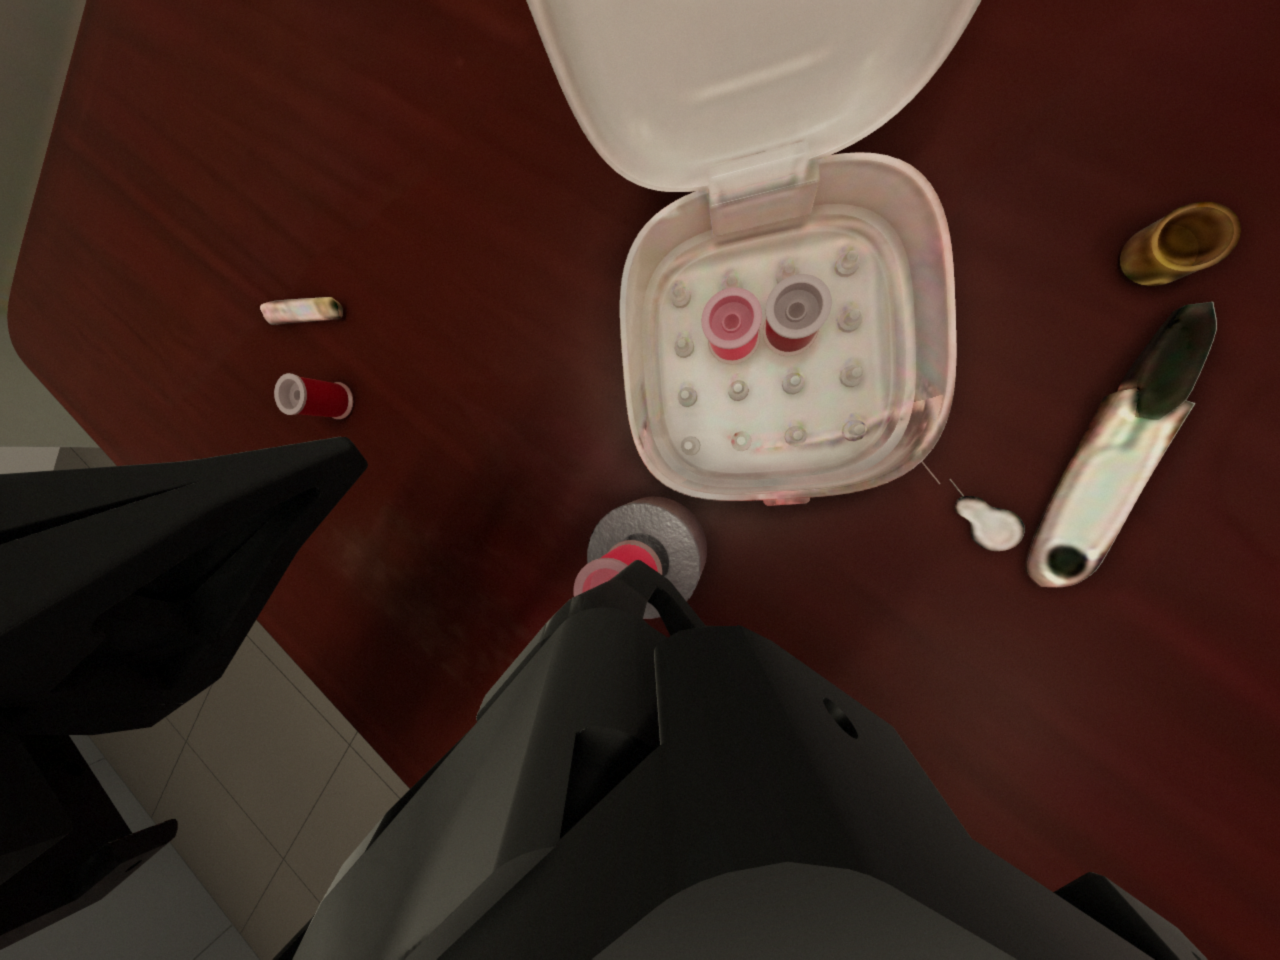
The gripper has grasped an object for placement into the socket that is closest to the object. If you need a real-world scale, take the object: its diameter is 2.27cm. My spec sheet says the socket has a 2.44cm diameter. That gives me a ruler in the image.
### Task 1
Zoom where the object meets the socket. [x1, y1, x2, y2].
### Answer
[580, 490, 730, 640]
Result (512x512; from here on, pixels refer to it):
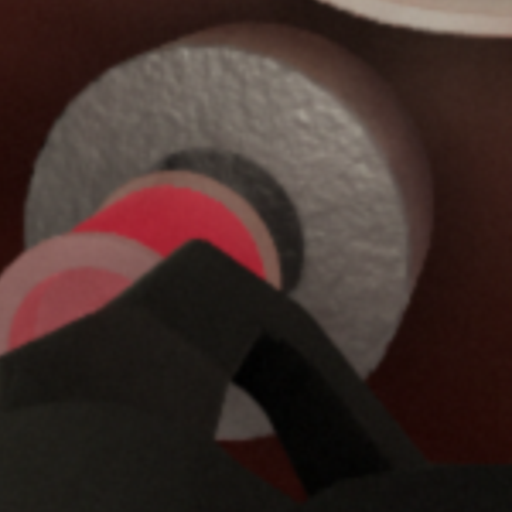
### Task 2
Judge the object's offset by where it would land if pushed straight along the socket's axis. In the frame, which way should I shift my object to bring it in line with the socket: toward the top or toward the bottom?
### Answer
bottom
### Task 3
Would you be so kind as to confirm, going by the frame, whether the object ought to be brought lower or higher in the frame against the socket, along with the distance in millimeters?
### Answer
Lower, 3 mm
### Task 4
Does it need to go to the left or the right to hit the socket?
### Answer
left
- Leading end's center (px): (181, 271)
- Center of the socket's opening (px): (208, 243)
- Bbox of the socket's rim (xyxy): [117, 148, 303, 339]
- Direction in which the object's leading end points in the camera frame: [0.27, -0.06, 0.96]
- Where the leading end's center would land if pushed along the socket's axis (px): (229, 223)
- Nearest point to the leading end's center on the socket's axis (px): (157, 294)
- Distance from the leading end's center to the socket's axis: 0.004 m
